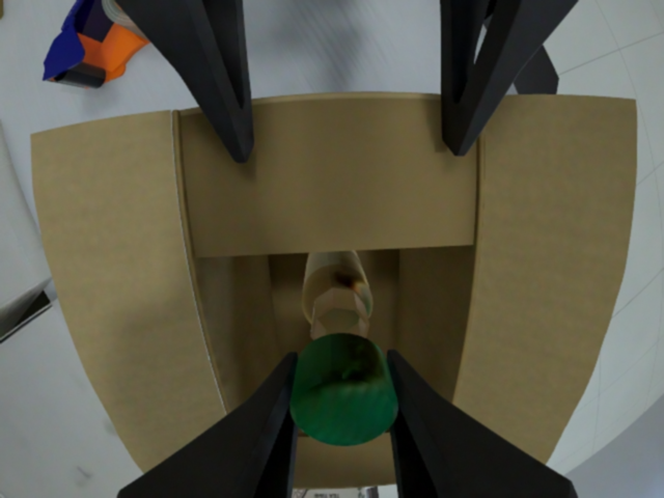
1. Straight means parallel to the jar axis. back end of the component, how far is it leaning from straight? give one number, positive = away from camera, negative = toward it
-3°
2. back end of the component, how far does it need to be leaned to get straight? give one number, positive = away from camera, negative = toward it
+3°
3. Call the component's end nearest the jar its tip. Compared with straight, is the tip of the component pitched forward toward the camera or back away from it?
The tip is pitched back away from the camera.
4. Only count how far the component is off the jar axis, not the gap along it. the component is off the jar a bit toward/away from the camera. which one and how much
toward, 3.2 mm
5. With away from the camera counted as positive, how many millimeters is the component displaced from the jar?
-3.2 mm
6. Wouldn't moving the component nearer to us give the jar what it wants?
No
